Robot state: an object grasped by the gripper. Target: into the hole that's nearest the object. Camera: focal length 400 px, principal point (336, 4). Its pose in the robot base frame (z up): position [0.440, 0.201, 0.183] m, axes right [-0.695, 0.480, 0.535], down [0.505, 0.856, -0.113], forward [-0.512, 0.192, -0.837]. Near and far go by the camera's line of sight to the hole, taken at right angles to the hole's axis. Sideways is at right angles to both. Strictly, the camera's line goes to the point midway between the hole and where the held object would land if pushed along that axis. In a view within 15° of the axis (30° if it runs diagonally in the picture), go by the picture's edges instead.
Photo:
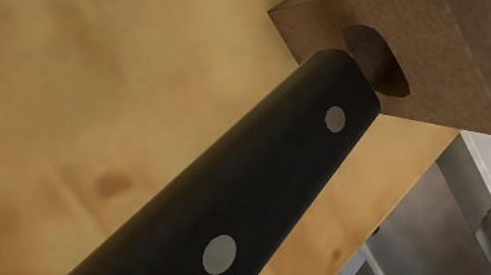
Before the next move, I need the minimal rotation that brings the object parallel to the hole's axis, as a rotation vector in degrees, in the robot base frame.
[0, 13, 0]
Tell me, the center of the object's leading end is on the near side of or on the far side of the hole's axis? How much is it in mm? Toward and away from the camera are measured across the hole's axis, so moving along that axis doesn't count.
far side, 2 mm
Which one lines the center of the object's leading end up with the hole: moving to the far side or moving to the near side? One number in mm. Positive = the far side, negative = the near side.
-2
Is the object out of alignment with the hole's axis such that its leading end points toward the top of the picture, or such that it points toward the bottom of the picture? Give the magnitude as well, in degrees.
up, 5 degrees
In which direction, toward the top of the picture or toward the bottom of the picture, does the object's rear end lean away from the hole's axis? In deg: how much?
down, 5 degrees
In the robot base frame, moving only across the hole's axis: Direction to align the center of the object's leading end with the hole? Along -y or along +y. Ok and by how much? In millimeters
+y, 1 mm
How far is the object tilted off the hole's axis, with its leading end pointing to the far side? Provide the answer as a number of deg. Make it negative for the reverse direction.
+12
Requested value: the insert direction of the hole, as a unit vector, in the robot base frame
[-1.00, 0.00, 0.00]
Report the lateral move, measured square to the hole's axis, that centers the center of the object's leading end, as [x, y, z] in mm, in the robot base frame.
[0.0, 0.5, 2.3]
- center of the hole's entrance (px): (375, 61)
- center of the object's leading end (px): (344, 82)
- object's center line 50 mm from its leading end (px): (227, 213)
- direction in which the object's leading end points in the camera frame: [0.55, -0.47, 0.69]
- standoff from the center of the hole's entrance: 12 mm
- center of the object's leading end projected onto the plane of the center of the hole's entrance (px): (370, 60)
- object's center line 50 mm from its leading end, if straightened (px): (208, 202)
